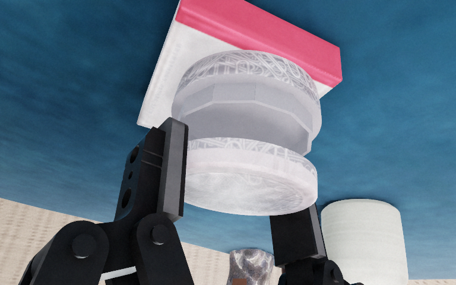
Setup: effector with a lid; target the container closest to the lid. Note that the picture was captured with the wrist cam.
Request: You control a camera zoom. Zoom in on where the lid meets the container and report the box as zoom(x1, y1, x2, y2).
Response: zoom(110, 25, 370, 285)
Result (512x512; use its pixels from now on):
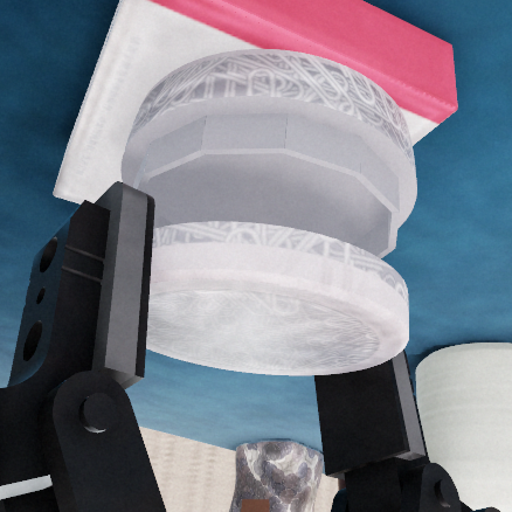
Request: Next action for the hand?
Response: Swing the lid's back end 3° toward the camera, pivoting on its leading end. Move the lid 0.8 cm toward the camera. Then guide it straight on.
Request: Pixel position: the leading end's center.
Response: (254, 291)
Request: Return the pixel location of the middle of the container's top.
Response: (262, 229)
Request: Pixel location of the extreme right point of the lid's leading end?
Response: (403, 307)
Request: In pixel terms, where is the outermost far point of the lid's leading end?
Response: (250, 335)
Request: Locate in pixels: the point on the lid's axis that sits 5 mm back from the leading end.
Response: (252, 314)
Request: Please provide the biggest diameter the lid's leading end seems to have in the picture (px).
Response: 302 px
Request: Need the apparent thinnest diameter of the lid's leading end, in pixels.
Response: 112 px
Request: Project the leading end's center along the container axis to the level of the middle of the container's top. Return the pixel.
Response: (258, 247)
